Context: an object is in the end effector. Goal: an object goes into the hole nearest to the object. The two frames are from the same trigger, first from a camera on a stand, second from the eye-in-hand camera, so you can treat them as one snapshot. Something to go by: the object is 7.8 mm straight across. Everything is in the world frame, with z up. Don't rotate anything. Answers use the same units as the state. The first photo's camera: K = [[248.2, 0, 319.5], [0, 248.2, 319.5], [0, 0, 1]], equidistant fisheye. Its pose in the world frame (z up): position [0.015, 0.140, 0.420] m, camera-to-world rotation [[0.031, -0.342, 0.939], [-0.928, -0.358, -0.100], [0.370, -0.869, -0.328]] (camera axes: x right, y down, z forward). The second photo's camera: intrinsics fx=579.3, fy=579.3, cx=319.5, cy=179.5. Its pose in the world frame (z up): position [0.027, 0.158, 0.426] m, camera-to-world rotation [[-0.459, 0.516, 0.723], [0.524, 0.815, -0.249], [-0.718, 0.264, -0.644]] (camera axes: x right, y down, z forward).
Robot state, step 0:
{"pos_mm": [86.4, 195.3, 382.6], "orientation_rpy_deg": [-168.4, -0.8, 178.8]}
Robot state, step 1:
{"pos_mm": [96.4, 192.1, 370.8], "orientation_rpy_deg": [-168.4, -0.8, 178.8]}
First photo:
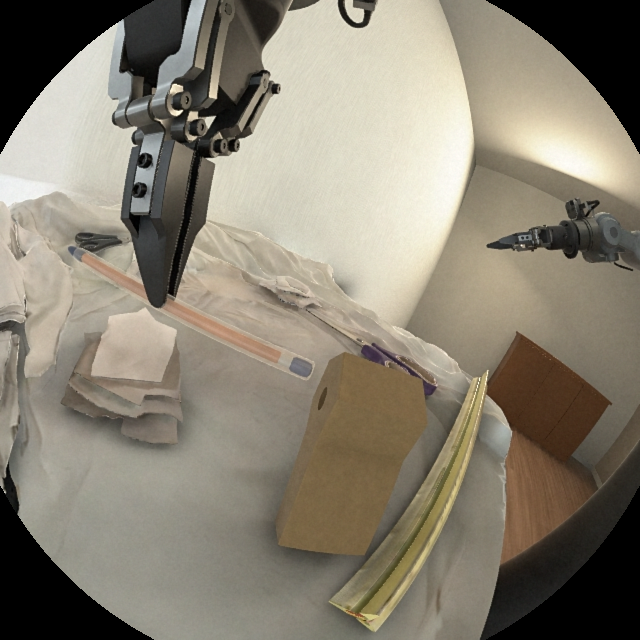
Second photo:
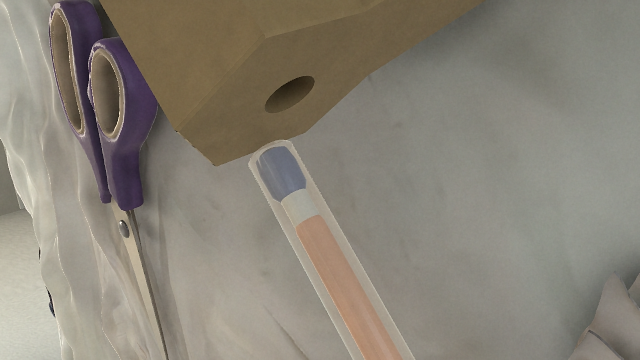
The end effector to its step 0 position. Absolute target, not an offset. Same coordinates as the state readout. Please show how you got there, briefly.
Now at [96.4, 192.1, 370.8]
Move by [-10.0, 3.2, 11.8]
x: 96.4 - 10.0 = 86.4
y: 192.1 + 3.2 = 195.3
z: 370.8 + 11.8 = 382.6
Answer: [86.4, 195.3, 382.6]
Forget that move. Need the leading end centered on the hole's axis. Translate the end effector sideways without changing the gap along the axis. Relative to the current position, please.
[-1.5, 0.0, -9.2]
